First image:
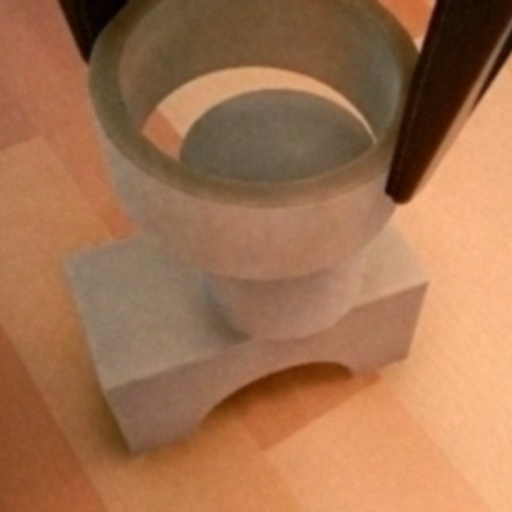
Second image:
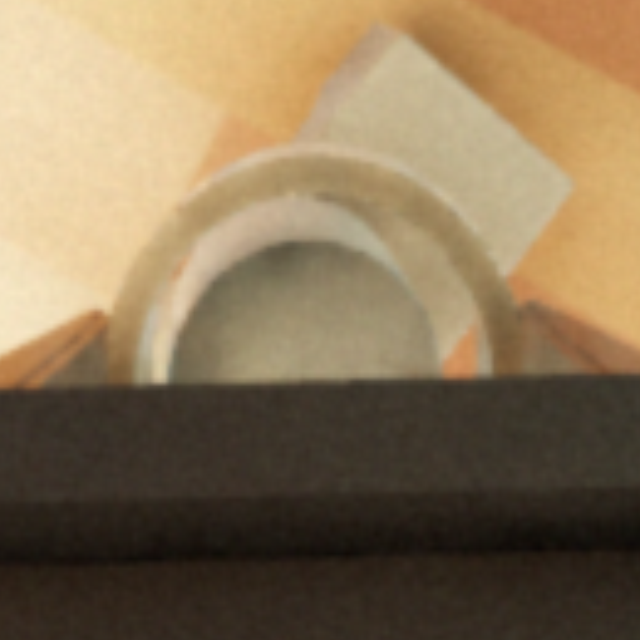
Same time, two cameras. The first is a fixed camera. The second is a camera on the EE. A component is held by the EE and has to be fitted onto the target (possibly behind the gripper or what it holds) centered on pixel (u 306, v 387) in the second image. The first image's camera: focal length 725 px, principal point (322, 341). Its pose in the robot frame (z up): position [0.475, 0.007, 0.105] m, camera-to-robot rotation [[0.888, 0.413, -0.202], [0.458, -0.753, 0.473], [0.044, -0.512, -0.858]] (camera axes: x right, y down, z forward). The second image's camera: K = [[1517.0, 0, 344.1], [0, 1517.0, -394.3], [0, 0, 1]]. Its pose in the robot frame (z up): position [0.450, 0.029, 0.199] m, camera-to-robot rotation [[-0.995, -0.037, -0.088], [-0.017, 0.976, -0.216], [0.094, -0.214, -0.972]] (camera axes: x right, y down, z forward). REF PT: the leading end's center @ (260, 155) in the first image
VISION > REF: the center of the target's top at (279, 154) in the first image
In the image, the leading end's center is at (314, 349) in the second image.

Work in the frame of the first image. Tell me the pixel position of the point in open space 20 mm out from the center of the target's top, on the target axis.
(278, 32)

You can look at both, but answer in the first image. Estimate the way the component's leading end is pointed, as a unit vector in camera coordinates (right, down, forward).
[-0.09, 0.44, 0.89]

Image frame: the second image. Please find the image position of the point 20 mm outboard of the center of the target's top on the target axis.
(321, 450)

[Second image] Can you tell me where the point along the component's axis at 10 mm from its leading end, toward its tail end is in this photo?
(315, 371)

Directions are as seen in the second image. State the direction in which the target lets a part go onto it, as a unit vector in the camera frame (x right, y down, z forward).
[-0.09, 0.21, 0.97]

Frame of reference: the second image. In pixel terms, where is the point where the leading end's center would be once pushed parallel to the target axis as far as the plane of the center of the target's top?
(312, 341)

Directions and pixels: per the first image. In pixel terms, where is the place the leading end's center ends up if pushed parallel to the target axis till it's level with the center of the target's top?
(260, 173)

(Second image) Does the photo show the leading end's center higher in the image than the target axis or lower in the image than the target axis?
higher

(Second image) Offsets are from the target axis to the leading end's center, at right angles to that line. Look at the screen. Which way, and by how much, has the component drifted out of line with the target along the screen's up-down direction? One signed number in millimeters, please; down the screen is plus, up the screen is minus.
-4 mm

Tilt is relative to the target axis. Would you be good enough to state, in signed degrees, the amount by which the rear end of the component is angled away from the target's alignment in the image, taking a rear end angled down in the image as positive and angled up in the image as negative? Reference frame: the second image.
-3°

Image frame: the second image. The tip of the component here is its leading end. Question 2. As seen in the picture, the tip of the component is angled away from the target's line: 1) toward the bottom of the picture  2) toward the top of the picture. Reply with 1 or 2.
1

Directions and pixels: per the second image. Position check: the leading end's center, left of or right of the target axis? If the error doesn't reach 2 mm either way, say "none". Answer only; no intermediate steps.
none

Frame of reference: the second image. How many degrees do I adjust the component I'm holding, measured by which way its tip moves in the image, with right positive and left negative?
-4°

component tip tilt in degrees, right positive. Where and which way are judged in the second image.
4
